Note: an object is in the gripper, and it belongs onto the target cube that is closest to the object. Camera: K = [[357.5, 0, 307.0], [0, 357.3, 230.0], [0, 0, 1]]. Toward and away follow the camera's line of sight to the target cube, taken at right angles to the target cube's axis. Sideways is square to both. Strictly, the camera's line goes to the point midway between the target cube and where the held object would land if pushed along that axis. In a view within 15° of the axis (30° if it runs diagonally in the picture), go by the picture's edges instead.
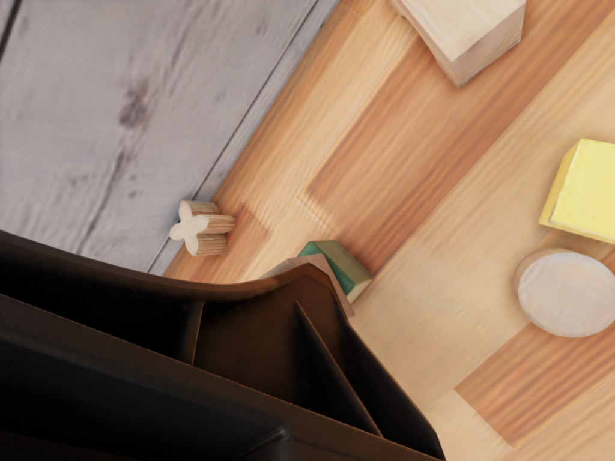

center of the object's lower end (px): [312, 298]
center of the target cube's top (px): [312, 284]
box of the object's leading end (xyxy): [273, 252, 356, 343]
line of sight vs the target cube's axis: 28 deg
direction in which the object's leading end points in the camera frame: [0.48, -0.01, 0.88]
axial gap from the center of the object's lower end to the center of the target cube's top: 0.6 cm
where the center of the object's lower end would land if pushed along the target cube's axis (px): [318, 296]
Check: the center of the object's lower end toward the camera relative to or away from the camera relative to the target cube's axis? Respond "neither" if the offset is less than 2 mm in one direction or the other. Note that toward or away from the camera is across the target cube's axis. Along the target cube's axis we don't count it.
neither
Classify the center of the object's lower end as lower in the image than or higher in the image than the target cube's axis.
lower
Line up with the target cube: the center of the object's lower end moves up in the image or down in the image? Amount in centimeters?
0.6 cm up
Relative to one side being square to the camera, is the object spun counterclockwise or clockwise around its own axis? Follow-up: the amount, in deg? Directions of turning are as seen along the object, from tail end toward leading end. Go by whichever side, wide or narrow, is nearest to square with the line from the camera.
8 deg counterclockwise
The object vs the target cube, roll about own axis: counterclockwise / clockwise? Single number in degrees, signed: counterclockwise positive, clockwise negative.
-17
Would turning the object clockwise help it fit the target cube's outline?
No.
